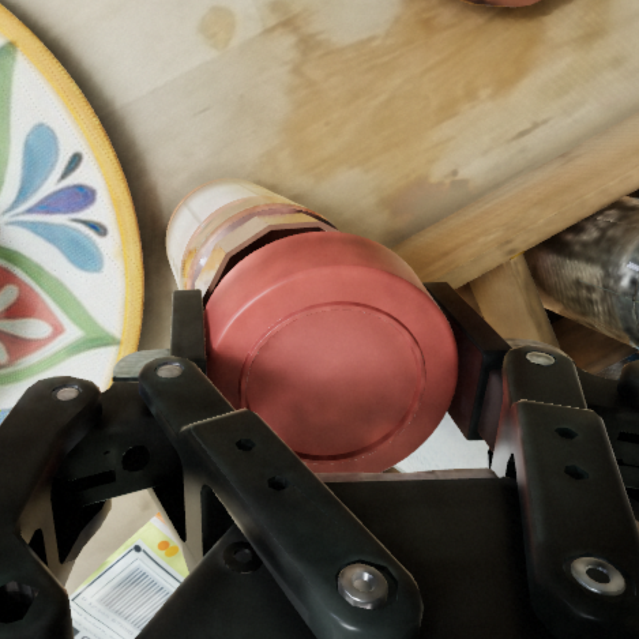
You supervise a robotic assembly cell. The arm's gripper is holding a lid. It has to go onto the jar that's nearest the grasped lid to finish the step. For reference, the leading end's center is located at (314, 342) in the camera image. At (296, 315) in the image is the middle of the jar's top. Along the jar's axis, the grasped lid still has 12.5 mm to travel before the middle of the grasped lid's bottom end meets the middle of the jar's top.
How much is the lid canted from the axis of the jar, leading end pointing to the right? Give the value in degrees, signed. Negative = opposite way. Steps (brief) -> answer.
Leading end at (314, 342)
20 mm back along its center line: (332, 386)
If it were straight, that would be at (343, 371)
The difference has a component of 9.0 px to the left
At about 4.57 px/mm, that's 9.0 / 4.57 = 2.0 mm
Its tail end leans asin(2.0 / 20) = 6° that way, so its leading end points to the right
So: 6
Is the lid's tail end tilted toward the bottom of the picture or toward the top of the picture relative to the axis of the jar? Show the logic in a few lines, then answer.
Leading end at (314, 342)
20 mm back along its center line: (332, 386)
If it were straight, that would be at (343, 371)
The difference has a component of 15.0 px toward the bottom of the picture
At about 4.43 px/mm, that's 15.0 / 4.43 = 3.4 mm
Its tail end leans asin(3.4 / 20) = 10° that way, so its leading end points toward the top of the picture
So: Down
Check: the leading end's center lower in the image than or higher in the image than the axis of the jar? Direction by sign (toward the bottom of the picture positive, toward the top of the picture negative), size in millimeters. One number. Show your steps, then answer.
Leading end at (314, 342), jar at (296, 315)
Gap along the axis ≈ 12.5 mm
Pushed straight on, it lands at (299, 326)
Its miss has a component of 11.4 px toward the bottom of the picture
Scale that way ≈ 3.7 px/mm
Offset = 11.4 / 3.7 = 3.1 mm
So: 3.1
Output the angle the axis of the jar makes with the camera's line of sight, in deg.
23
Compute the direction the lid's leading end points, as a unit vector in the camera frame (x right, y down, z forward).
[0.00, -0.39, 0.92]
